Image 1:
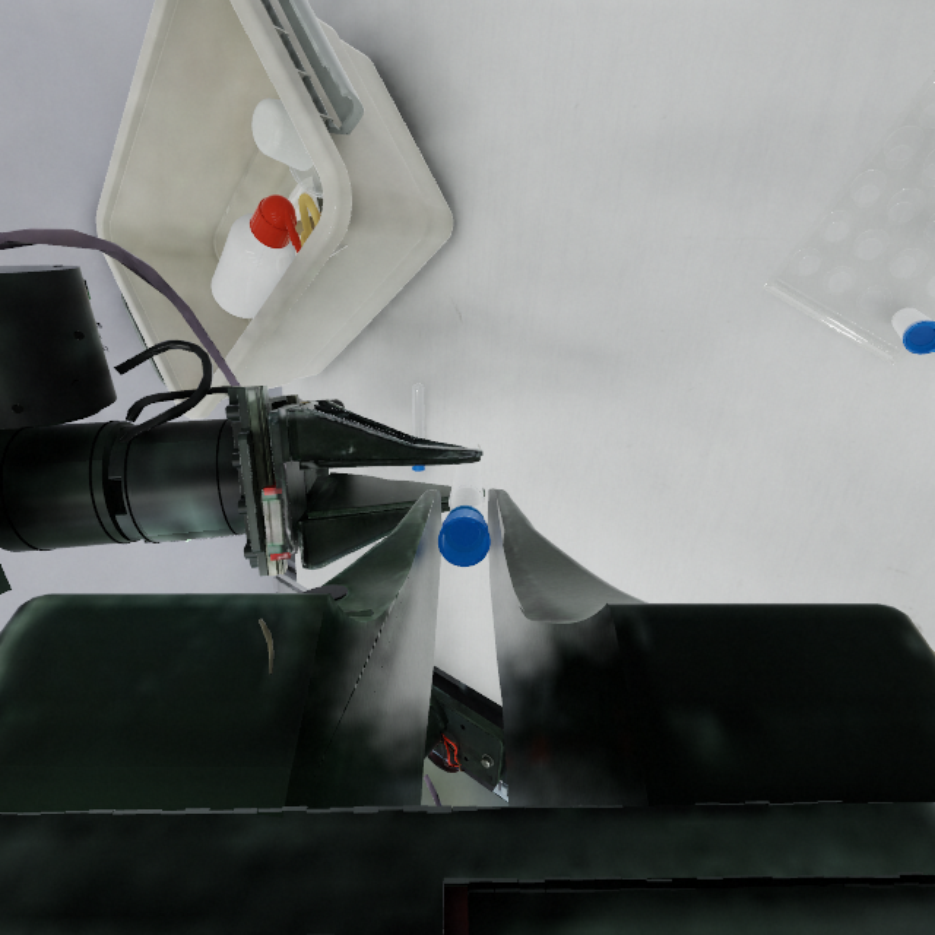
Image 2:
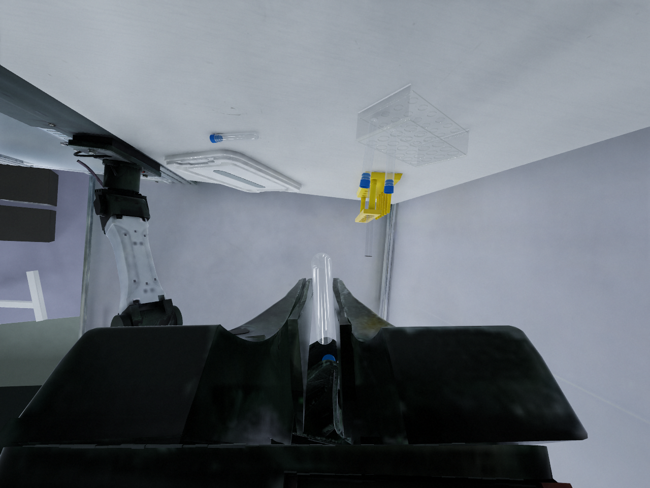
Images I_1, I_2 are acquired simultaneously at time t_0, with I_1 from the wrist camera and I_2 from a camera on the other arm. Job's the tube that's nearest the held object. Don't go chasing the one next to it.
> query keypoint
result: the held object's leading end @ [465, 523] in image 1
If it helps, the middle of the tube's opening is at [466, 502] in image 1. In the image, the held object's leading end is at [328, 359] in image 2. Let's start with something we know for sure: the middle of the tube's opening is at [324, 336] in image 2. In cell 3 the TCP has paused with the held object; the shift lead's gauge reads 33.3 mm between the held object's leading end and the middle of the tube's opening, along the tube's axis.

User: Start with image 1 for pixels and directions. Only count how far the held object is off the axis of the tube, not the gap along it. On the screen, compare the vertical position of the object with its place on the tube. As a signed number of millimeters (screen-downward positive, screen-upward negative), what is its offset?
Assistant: -2.4 mm
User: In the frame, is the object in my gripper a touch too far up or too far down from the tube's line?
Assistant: up
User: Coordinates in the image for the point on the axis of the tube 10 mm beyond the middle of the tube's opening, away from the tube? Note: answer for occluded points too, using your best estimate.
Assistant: [466, 509]
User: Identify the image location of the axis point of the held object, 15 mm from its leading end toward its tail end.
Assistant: [464, 540]
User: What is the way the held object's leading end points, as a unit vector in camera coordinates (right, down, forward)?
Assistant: [0.01, -0.17, 0.98]
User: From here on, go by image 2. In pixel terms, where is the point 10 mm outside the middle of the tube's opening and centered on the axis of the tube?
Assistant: [325, 344]
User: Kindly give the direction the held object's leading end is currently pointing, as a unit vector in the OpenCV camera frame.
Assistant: [-0.02, -0.81, -0.59]
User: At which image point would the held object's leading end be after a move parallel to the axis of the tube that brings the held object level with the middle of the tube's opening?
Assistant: [328, 336]
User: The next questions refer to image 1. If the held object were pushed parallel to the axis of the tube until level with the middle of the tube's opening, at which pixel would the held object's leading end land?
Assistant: [466, 495]
